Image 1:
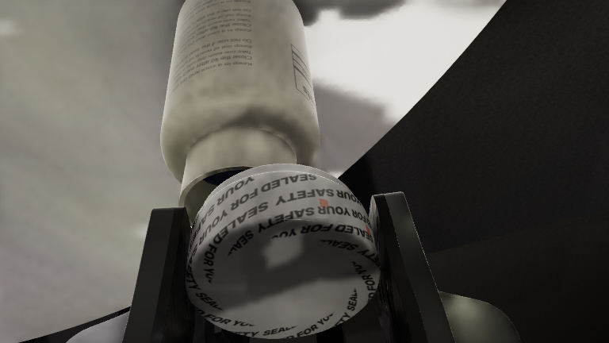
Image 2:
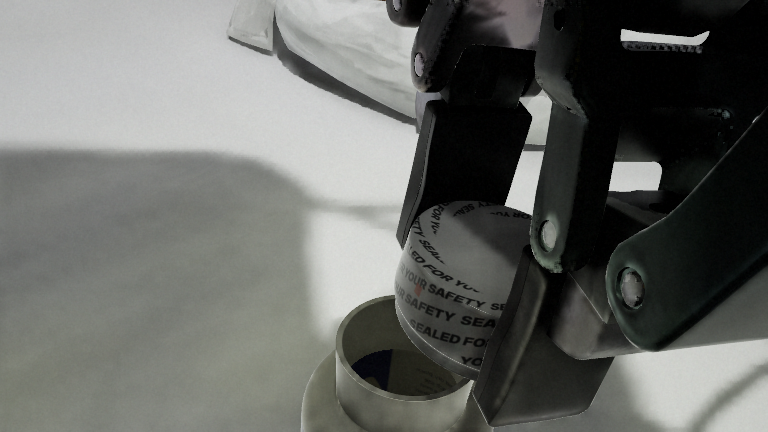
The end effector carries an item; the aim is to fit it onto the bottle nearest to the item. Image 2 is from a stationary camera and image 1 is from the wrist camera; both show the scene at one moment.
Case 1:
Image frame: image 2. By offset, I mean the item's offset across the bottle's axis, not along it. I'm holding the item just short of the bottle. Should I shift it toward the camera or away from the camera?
I should shift it away from the camera.
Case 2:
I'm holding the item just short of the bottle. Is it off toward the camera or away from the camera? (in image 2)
It's off toward the camera.
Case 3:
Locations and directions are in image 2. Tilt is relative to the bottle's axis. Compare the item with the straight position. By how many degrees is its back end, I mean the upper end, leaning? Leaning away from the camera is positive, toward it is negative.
+4°
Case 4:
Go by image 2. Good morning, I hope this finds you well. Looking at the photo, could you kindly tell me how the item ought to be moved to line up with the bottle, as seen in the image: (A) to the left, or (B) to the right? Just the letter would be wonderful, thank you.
A
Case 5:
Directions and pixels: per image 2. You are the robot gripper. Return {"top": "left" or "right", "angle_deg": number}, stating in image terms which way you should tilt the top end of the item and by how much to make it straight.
{"top": "left", "angle_deg": 8}
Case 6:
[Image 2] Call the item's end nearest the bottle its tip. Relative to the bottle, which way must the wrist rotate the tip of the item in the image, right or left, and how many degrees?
Right, 8 degrees
